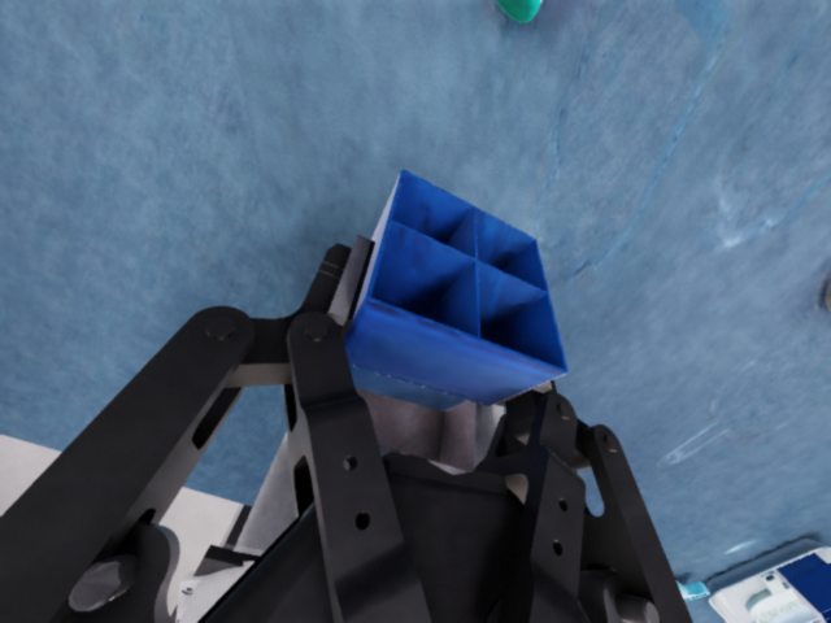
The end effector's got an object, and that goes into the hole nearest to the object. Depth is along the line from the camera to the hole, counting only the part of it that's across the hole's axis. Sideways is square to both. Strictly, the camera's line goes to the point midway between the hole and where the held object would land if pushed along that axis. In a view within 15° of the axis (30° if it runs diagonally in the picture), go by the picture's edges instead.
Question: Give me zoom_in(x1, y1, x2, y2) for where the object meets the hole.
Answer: zoom_in(190, 200, 540, 550)
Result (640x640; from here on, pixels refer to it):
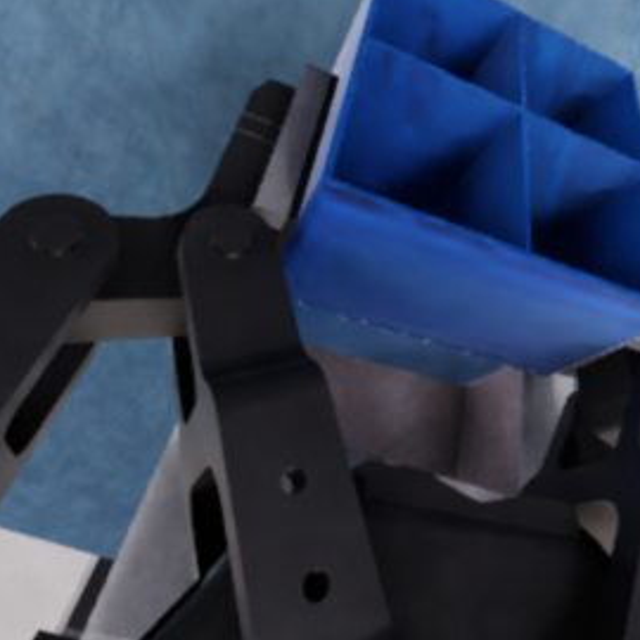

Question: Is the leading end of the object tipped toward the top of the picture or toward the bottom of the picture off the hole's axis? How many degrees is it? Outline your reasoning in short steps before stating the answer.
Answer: Leading end at (393, 254)
50 mm back along its center line: (495, 141)
If it were straight, that would be at (492, 138)
The difference has a component of 3.9 px toward the bottom of the picture
At about 5.1 px/mm, that's 3.9 / 5.1 = 0.8 mm
Its rear end leans asin(0.8 / 50) = 1° that way, so its leading end points toward the top of the picture
Answer: Up, 1°

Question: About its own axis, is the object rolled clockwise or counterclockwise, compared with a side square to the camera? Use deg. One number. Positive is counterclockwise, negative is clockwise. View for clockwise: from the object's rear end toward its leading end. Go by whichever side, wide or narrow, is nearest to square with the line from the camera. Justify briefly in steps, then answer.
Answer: Across its leading end, its midline runs from (285, 217) to (489, 286)
Square to the camera, that would run from (311, 179) to (477, 330)
So it's rolled about 28° counterclockwise
Answer: 28

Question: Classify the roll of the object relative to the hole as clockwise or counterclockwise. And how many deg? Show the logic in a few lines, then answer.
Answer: Across its leading end, its midline runs from (285, 217) to (489, 286)
Matched to the hole, that would run from (287, 210) to (489, 293)
So it's rolled about 4° counterclockwise
Answer: Counterclockwise, 4°

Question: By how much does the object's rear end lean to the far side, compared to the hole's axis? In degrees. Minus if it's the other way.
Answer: 0
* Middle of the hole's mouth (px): (418, 327)
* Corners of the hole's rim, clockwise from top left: (335, 186), (527, 268), (518, 499), (252, 418)
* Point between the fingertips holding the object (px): (458, 166)
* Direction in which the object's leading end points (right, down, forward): [-0.43, 0.52, 0.74]
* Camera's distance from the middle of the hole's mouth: 13.6 cm
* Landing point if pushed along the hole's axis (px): (388, 259)
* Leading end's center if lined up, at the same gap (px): (423, 323)
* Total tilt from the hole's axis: 1°
